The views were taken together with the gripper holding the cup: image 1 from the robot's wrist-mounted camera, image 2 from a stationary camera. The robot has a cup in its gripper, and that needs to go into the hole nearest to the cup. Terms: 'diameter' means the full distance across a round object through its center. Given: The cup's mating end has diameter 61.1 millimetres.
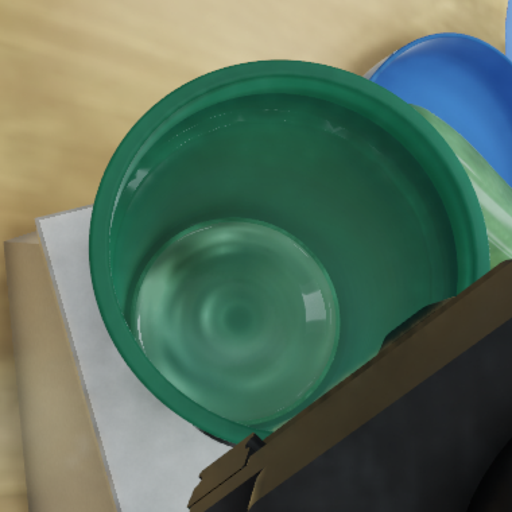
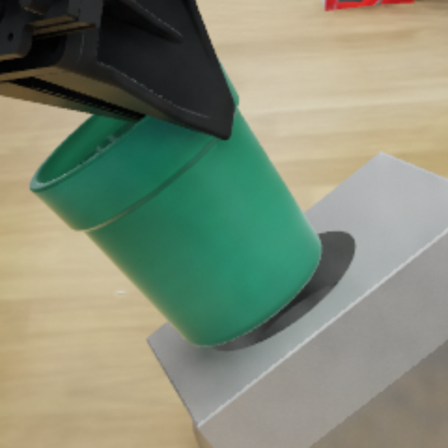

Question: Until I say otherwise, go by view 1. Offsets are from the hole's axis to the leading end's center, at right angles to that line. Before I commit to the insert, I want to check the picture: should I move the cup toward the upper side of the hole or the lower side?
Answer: Move it toward the lower side in the picture.
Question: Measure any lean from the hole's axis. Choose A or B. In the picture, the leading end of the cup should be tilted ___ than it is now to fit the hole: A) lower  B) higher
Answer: B
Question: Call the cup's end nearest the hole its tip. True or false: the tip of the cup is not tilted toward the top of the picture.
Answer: True
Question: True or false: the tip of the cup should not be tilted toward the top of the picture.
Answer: False
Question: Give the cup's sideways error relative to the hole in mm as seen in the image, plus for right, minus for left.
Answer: -8.6 mm
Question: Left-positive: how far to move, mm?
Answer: -8.6 mm
